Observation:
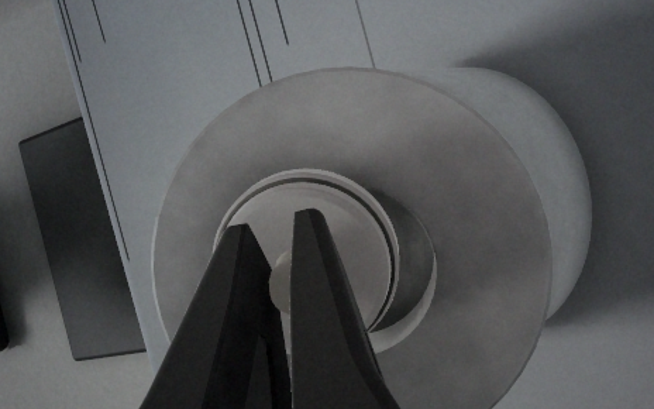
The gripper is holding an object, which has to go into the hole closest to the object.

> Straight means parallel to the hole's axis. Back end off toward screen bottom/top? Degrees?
Toward screen bottom, 4°
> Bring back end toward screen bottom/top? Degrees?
Toward screen top, 4°
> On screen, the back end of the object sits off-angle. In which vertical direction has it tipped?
Down
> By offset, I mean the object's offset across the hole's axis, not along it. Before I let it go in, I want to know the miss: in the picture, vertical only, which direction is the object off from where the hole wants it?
Up
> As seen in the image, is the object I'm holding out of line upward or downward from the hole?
upward
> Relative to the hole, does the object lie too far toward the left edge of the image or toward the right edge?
It lies too far toward the left edge.
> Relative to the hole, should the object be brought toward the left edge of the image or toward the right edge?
It should be brought toward the right edge.
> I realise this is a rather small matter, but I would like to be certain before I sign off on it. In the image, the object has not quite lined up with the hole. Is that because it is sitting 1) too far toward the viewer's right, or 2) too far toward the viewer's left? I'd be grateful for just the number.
2
